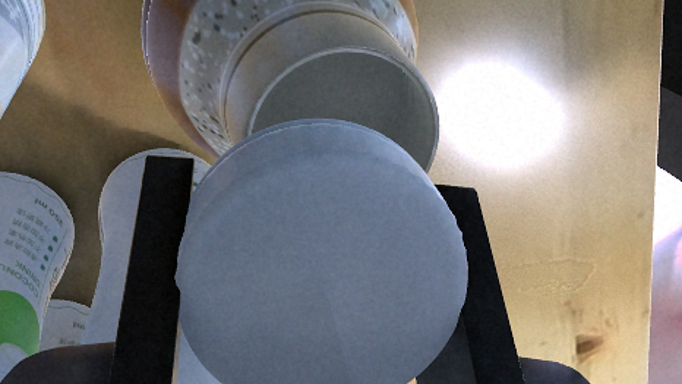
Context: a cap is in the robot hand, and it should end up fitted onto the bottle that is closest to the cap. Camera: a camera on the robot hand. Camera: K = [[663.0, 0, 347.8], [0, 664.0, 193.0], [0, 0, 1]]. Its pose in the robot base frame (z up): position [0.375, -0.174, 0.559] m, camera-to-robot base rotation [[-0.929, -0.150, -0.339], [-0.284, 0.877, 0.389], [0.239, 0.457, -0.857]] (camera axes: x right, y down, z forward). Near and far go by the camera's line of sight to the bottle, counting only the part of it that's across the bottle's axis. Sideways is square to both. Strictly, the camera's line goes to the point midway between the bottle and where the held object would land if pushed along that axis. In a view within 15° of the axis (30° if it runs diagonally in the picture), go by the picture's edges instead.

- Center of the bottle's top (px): (343, 143)
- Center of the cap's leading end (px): (314, 244)
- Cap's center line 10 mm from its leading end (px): (322, 274)
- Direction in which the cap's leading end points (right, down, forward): [-0.15, -0.35, 0.93]
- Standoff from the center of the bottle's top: 9.6 mm
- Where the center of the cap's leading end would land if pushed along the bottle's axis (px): (303, 213)
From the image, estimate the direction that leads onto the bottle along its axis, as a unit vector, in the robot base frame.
[0.00, 0.00, -1.00]
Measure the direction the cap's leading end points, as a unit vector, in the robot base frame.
[-0.12, 0.10, -0.99]
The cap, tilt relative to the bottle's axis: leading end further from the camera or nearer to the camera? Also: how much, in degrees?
9° further
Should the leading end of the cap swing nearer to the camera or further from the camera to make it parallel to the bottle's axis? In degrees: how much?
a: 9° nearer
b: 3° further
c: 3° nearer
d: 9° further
a
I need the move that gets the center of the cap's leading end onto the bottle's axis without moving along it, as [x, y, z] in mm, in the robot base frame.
[-3.1, -13.2, 0.0]
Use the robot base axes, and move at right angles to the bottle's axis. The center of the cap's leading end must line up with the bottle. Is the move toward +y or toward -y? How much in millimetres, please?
13.2 mm -y
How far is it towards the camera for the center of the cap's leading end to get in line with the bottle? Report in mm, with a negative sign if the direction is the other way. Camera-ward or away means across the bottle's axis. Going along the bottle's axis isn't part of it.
8.4
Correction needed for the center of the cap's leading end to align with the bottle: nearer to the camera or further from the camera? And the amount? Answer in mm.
8.4 mm nearer
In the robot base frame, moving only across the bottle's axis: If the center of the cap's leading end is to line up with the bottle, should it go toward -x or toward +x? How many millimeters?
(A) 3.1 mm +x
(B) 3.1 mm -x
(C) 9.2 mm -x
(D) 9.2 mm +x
B
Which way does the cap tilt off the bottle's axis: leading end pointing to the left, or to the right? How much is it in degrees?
2° right
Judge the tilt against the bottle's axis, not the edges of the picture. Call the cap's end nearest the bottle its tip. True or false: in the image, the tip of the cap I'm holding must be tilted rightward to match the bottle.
False
